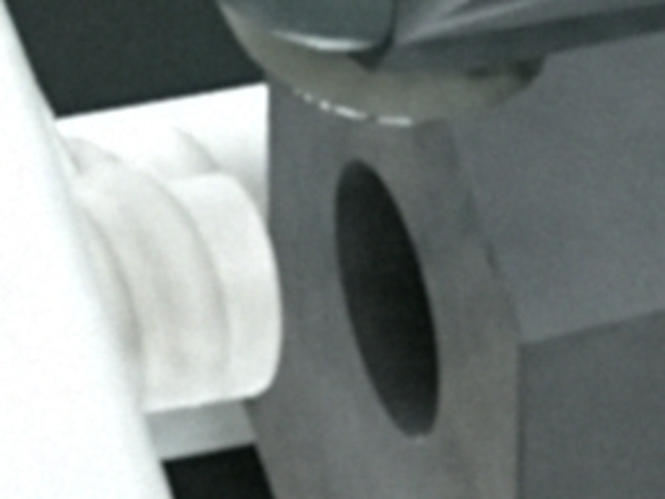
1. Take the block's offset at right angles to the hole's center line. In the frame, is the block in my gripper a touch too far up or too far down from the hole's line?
up
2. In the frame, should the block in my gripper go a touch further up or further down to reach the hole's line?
down
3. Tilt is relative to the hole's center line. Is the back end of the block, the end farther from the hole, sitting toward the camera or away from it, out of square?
Toward the camera
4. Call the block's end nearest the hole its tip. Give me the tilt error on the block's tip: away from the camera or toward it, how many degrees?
Away from the camera, 4.4°
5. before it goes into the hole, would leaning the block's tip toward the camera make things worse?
no
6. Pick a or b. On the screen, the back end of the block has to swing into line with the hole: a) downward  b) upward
a
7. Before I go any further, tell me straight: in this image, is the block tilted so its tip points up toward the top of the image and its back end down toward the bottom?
No
